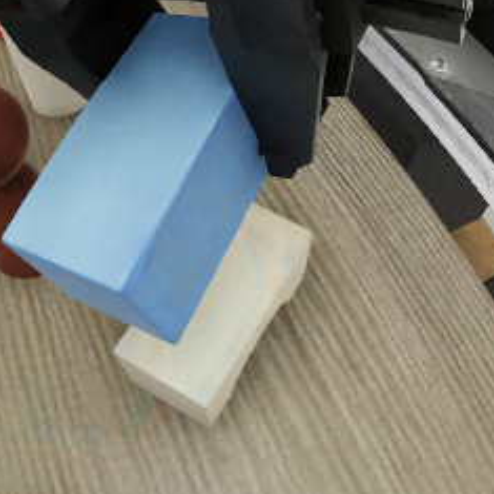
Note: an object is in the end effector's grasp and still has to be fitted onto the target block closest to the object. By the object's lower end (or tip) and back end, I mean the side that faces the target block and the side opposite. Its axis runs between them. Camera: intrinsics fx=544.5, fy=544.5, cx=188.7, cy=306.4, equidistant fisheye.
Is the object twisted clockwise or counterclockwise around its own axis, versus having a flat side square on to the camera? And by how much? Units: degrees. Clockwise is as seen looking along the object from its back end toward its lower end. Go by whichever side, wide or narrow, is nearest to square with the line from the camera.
34.8° counterclockwise

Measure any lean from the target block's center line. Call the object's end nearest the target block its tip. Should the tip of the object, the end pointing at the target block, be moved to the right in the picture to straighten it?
No

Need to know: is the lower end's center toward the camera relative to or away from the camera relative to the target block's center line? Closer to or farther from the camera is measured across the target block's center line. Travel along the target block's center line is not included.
away

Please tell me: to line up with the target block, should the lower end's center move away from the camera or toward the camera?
toward

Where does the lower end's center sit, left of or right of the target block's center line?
left

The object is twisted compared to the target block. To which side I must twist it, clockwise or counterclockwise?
Clockwise

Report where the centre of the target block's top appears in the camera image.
(217, 288)

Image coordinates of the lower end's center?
(185, 203)

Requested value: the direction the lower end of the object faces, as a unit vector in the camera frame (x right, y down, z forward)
[0.31, 0.35, 0.88]

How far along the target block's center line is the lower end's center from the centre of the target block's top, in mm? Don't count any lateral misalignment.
36 mm

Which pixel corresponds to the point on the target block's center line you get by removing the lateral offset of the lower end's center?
(213, 217)

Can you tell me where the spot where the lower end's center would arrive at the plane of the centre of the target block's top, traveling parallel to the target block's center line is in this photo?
(196, 276)
